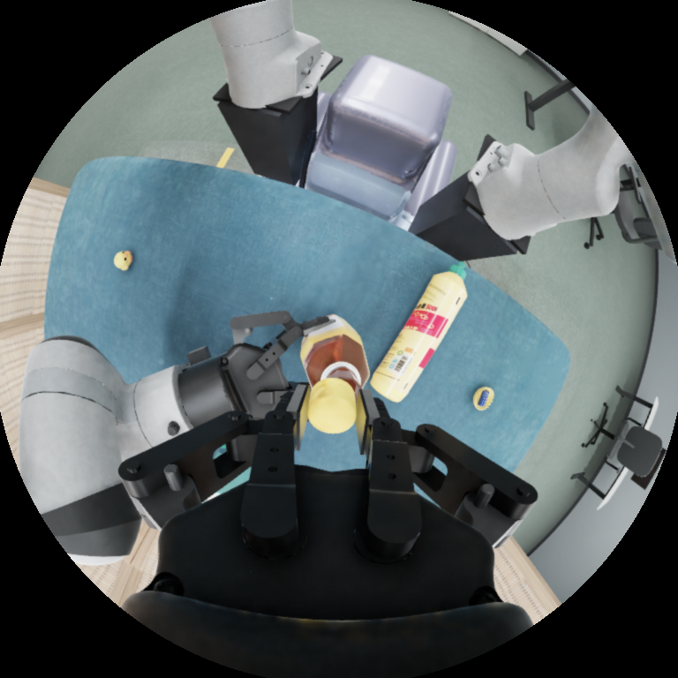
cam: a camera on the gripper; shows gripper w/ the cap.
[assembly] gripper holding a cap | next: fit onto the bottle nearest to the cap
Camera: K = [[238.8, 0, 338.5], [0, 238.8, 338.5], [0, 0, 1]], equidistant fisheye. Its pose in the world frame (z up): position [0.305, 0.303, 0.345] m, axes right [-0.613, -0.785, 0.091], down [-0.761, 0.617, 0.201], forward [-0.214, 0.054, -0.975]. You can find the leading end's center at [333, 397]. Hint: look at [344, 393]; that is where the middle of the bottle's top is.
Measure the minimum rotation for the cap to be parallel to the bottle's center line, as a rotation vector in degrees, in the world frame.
[11, 5, 0]
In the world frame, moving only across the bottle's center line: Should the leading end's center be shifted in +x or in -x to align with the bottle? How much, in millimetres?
-x, 4 mm
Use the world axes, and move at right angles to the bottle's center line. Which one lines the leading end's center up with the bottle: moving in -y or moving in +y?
-y
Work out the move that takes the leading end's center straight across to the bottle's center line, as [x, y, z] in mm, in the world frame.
[-4.3, -5.8, 0.0]
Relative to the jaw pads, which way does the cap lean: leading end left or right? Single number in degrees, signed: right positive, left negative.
-1
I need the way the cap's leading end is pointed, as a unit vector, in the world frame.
[0.09, -0.18, -0.98]
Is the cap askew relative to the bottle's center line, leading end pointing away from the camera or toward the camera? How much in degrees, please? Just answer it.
toward, 10°
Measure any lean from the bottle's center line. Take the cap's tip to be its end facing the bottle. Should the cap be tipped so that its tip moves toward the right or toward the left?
Its tip should move toward the left.
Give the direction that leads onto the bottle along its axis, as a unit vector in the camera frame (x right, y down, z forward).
[-0.09, -0.20, 0.98]
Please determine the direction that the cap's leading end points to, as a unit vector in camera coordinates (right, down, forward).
[0.00, -0.38, 0.92]
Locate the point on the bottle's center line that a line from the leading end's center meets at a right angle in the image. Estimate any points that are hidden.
[344, 396]
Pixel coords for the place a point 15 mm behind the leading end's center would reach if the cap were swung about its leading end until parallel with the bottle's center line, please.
[335, 407]
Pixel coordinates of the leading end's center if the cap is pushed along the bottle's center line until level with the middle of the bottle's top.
[333, 394]
